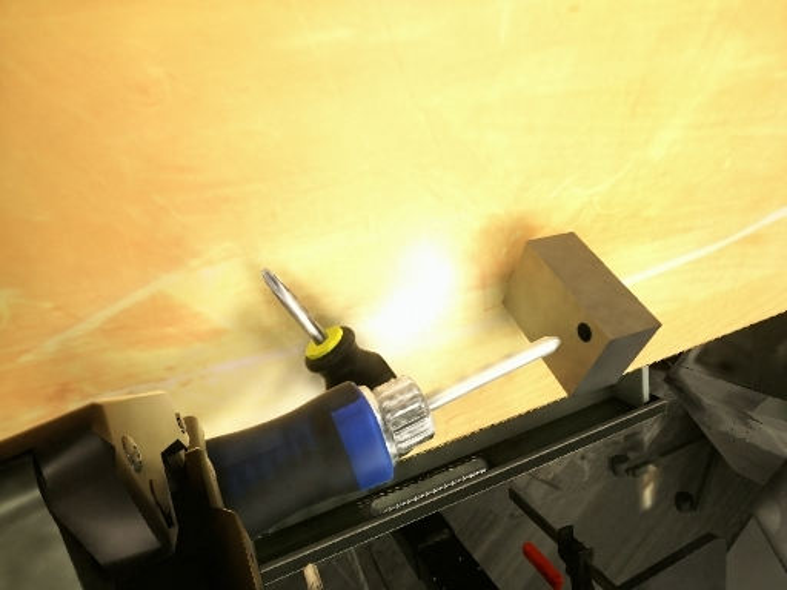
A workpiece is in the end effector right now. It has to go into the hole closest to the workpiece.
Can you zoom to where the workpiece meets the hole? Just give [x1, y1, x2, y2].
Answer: [470, 240, 630, 400]
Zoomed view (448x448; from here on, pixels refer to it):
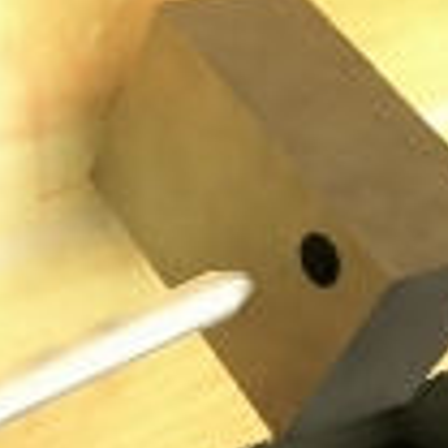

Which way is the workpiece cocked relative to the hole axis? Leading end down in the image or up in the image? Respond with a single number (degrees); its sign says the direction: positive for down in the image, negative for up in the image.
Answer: -8

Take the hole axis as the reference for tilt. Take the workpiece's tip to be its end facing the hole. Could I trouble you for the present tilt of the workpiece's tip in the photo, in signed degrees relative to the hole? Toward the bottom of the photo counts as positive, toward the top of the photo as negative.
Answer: -8°

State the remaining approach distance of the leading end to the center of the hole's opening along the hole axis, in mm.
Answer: 15.4 mm

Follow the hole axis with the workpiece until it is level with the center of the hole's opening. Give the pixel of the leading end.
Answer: [335, 256]

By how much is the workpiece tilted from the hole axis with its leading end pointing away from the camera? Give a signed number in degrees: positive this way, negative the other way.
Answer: -8

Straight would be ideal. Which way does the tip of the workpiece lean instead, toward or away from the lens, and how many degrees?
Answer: Toward the lens, 8°

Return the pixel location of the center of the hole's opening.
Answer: [319, 260]

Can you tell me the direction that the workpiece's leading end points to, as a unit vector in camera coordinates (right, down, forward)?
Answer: [0.90, -0.35, 0.24]

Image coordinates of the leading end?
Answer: [245, 282]

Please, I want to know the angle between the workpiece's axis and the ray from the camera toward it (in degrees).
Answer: 62 degrees

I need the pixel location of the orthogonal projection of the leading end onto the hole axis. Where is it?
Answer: [230, 285]

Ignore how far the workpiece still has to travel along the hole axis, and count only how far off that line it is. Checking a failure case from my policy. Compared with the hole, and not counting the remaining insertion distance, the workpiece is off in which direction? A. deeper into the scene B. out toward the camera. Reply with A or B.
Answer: B
